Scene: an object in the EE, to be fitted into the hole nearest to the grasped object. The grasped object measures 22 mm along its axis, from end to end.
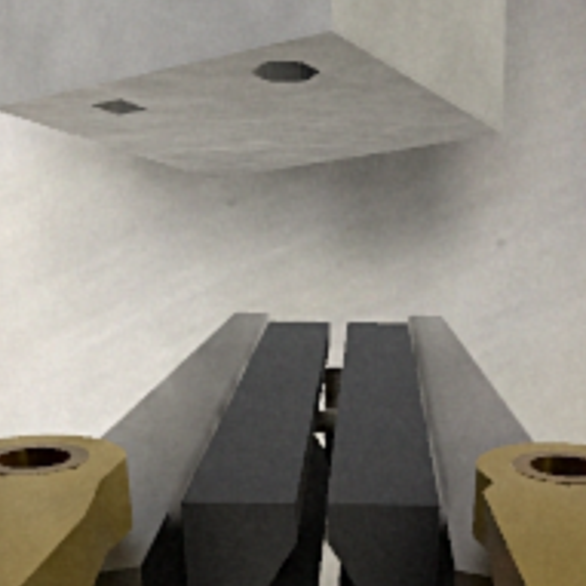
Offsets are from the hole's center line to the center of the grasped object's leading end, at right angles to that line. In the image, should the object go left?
Yes
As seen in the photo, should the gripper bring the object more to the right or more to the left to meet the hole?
It should bring it more to the left.
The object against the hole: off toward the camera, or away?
toward the camera
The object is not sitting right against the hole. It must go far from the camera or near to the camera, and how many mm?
Far from the camera, by 2.2 mm.
